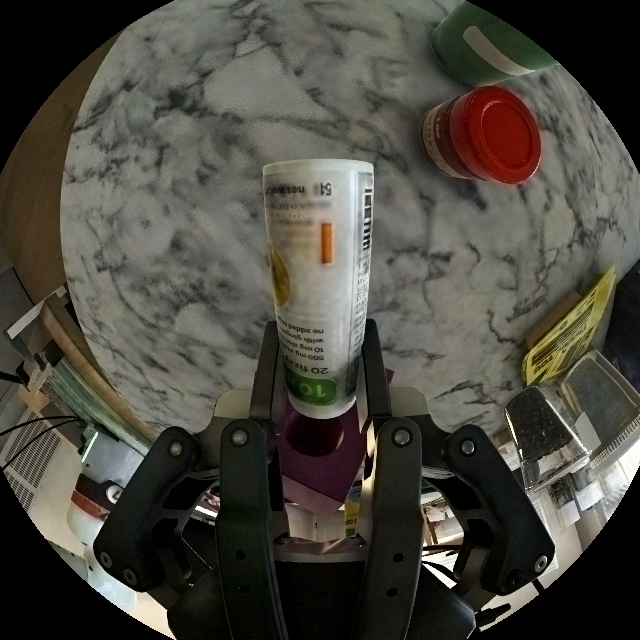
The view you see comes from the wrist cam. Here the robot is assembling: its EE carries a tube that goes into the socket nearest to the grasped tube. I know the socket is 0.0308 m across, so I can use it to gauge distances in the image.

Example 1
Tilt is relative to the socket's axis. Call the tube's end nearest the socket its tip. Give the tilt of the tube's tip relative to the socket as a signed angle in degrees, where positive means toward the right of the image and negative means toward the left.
+10°

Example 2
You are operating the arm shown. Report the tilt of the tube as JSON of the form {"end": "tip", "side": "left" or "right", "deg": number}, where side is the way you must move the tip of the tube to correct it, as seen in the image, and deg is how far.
{"end": "tip", "side": "left", "deg": 10}

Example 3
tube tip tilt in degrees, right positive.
10
